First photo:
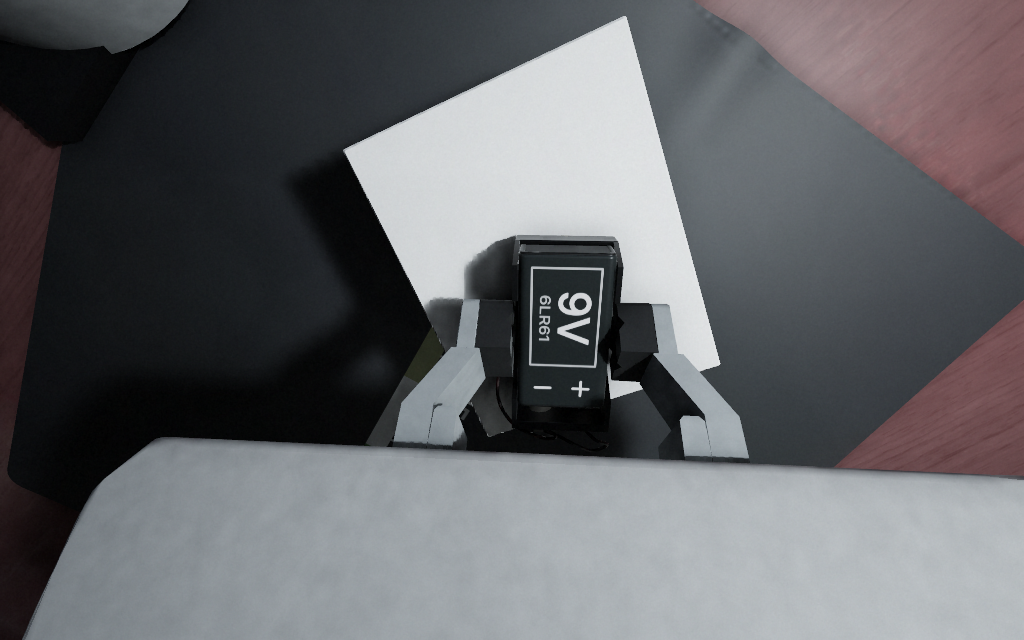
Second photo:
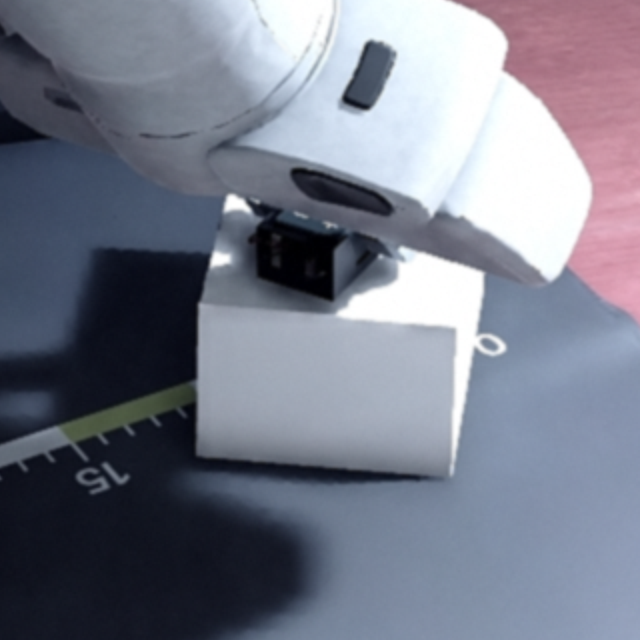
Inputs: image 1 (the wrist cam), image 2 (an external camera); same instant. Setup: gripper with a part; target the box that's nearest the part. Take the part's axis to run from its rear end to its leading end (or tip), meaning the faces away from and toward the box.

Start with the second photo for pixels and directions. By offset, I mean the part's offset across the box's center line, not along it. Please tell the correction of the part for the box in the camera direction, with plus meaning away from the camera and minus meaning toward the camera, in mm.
+18 mm

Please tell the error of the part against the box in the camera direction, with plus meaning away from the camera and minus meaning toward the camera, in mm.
-18 mm

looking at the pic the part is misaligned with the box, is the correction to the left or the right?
to the right

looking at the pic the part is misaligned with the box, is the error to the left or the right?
to the left

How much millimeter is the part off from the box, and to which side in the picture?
4 mm to the left
